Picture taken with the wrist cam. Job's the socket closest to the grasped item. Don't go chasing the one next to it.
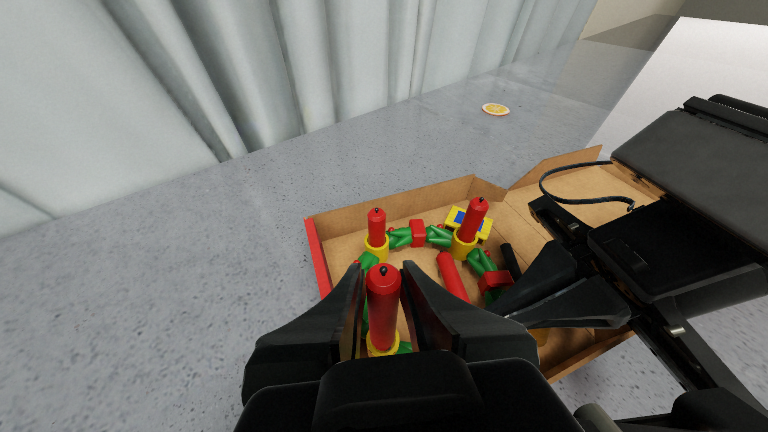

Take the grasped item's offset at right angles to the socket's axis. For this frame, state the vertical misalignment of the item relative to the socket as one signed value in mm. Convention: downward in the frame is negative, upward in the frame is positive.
-4.9 mm

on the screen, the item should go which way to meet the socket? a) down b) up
b

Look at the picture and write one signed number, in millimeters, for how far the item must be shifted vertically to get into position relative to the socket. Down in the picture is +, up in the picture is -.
-4.9 mm

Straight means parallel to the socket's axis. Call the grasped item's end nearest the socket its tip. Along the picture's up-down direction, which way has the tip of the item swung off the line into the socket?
Downward
